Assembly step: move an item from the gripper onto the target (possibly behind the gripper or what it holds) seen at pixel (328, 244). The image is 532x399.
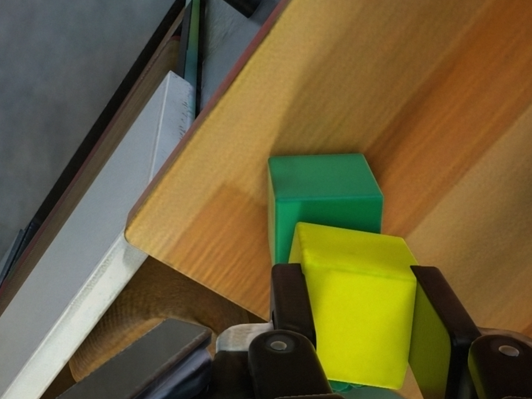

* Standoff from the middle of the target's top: 6.1 mm
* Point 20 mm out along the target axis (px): (340, 285)

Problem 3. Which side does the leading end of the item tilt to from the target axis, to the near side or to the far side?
Far side
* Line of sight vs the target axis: 32.2°

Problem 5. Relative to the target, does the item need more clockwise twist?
No.
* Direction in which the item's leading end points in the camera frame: [0.01, -0.31, 0.95]
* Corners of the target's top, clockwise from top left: (276, 200), (384, 196), (376, 286), (275, 290)
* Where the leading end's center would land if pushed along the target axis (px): (335, 266)

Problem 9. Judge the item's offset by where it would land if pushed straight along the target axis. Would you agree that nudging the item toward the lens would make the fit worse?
No

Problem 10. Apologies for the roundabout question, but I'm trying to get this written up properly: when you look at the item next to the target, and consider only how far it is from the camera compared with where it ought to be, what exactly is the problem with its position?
It's too far from the camera
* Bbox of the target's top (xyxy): [275, 196, 384, 290]

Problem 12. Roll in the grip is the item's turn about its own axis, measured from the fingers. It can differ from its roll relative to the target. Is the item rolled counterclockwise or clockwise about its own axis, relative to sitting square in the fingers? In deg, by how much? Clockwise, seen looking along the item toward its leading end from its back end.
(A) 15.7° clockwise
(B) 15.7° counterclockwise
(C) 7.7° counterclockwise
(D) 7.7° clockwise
D
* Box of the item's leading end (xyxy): [276, 220, 403, 333]
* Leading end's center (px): (339, 278)
